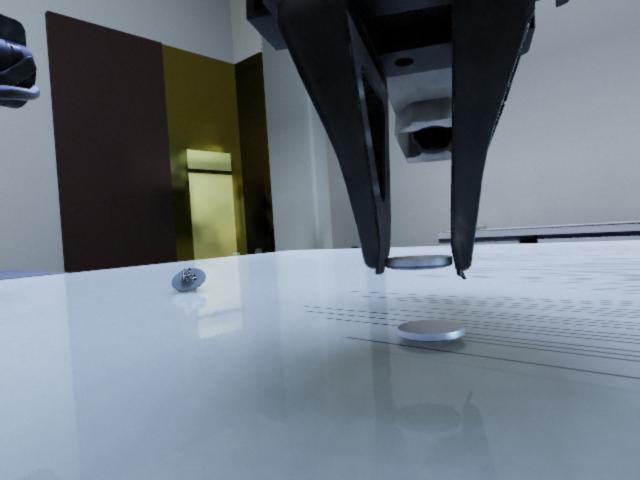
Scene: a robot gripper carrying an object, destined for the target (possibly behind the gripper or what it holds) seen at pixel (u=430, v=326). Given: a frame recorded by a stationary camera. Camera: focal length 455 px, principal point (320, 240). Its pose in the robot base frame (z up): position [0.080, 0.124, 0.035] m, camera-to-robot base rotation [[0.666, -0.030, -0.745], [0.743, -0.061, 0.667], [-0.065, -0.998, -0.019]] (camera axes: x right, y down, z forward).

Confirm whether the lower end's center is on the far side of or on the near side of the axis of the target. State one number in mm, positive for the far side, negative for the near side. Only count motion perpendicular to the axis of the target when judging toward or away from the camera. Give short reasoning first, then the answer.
Lower end at (418, 267), target at (430, 326)
Gap along the axis ≈ 18.2 mm
Pushed straight on, it lands at (422, 327)
Its miss has a component of 1.4 px to the near side
Scale that way ≈ 0.72 px/mm
Offset = 1.4 / 0.72 = 1.9 mm
Answer: -1.9
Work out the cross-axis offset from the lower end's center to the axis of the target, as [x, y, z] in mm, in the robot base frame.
[0.8, 3.0, 0.0]
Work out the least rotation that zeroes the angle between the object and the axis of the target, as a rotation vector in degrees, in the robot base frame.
[1, 0, 0]
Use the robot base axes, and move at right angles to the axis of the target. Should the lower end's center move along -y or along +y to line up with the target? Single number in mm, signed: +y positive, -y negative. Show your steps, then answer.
Move right ≈ 2.5 mm, along [0.81, 0.58, 0.00]
Move to the far side ≈ 2.0 mm, along [-0.58, 0.81, 0.00]
y: 2.5 × 0.58 + 2.0 × 0.81 = 3.1 mm
Answer: 3.1
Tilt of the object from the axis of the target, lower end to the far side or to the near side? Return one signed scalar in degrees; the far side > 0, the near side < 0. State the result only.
-1
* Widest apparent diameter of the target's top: 67 px
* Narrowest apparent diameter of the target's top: 14 px
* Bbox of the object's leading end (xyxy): [385, 265, 452, 270]
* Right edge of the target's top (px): (464, 325)
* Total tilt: 1°
